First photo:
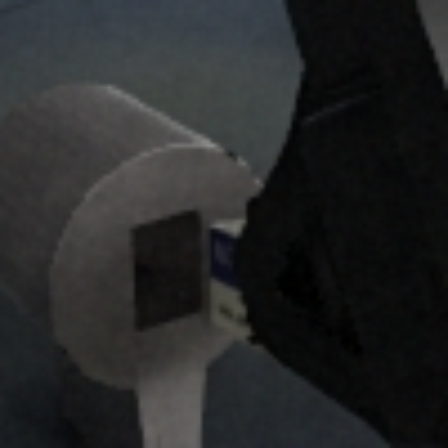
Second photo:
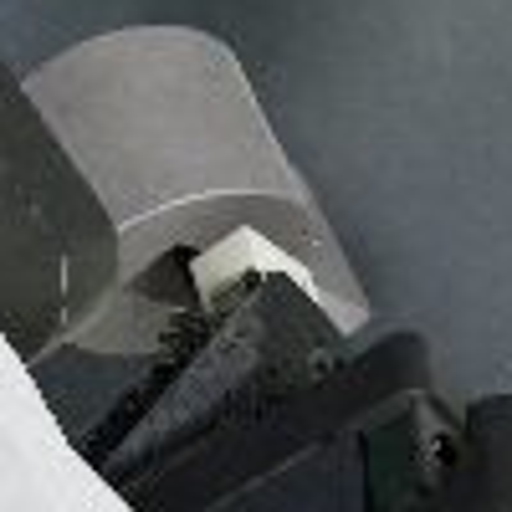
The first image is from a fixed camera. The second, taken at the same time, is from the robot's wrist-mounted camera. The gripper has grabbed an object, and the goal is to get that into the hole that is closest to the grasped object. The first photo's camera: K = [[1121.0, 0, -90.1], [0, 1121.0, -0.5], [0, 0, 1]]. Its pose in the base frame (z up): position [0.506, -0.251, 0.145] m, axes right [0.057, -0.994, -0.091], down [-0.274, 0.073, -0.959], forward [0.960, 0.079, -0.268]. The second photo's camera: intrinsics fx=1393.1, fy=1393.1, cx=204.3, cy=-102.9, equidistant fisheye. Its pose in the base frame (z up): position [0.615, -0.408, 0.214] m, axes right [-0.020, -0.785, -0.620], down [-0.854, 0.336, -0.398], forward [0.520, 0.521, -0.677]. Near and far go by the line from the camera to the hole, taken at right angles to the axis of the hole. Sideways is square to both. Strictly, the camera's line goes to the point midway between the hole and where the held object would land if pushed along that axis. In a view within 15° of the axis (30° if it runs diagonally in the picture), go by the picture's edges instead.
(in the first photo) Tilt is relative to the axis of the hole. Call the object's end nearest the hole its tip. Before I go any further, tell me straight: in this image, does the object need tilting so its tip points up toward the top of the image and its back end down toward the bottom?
Yes

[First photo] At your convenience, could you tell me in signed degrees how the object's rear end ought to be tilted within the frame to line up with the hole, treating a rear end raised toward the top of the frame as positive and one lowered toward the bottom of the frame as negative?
-6°

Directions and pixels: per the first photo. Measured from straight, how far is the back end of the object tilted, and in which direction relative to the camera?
7°, toward the camera

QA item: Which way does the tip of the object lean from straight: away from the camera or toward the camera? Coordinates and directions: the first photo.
The tip leans 7° away from the camera.

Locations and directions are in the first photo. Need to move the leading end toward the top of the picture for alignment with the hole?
no

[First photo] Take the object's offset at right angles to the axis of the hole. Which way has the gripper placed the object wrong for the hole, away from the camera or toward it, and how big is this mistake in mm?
Away from the camera, 8.0 mm.

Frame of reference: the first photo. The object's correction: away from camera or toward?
Toward the camera.
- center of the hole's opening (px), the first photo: (167, 270)
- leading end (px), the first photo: (236, 269)
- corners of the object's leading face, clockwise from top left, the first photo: (207, 223), (262, 214), (265, 314), (210, 325)
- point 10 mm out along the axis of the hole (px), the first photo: (203, 298)
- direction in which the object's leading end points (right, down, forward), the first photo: [-0.32, -0.06, 0.95]
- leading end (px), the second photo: (249, 264)
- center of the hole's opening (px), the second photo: (187, 279)
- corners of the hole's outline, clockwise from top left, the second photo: (117, 290), (177, 242), (255, 268), (197, 313)
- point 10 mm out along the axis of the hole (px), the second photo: (209, 331)
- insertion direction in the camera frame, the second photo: [-0.34, -0.64, 0.69]
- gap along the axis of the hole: 4.2 mm
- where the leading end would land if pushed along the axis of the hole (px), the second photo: (239, 242)
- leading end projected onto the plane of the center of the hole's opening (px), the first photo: (221, 258)
